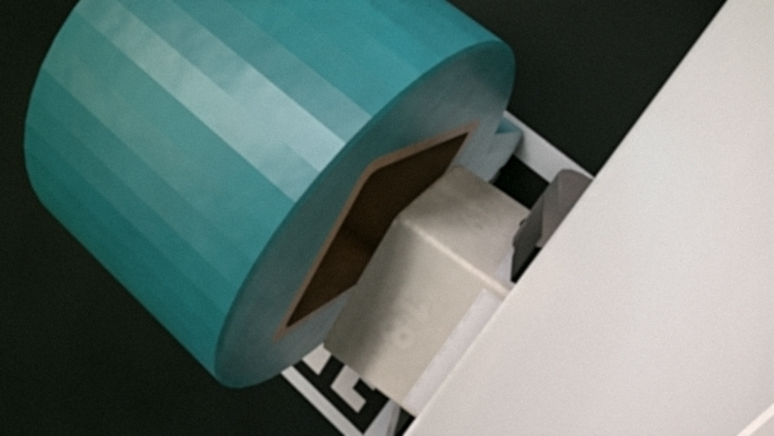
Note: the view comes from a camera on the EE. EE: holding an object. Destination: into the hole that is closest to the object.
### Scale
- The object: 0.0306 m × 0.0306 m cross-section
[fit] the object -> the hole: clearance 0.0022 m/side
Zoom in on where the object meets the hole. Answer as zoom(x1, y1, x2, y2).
zoom(190, 70, 550, 430)
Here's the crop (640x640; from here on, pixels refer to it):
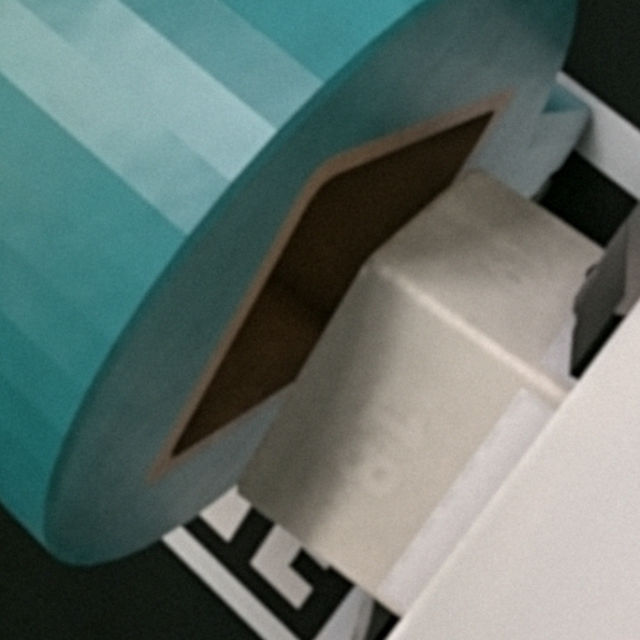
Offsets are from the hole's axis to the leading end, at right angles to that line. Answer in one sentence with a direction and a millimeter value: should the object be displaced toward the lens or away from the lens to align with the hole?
It should be displaced 2.8 mm toward the lens.
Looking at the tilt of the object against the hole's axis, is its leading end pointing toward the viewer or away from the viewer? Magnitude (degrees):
6° toward
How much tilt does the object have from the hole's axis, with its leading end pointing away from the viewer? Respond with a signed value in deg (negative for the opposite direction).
-6
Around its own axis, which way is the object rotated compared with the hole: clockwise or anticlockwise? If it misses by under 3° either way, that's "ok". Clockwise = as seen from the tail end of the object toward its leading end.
ok
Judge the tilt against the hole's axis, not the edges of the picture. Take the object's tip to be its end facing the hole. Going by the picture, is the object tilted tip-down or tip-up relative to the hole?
tip-down
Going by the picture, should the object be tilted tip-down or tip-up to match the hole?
tip-up
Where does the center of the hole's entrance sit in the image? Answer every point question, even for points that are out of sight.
[339, 278]
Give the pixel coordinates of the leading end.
[357, 319]
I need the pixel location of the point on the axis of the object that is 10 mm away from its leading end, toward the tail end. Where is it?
[439, 378]
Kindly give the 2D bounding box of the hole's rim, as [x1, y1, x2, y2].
[163, 105, 500, 465]
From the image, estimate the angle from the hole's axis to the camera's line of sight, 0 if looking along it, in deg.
75
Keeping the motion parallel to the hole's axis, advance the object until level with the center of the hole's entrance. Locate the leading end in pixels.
[332, 297]
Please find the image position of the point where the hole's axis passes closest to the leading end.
[365, 300]
